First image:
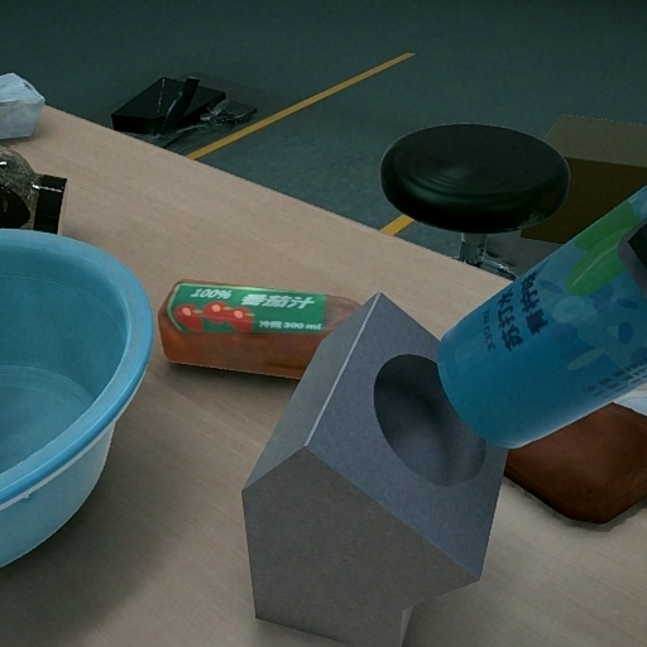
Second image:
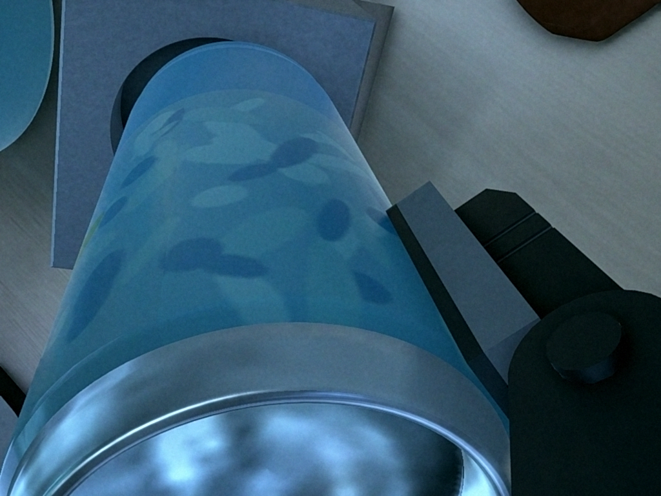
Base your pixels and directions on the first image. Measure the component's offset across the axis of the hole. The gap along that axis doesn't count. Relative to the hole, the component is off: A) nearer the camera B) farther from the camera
B
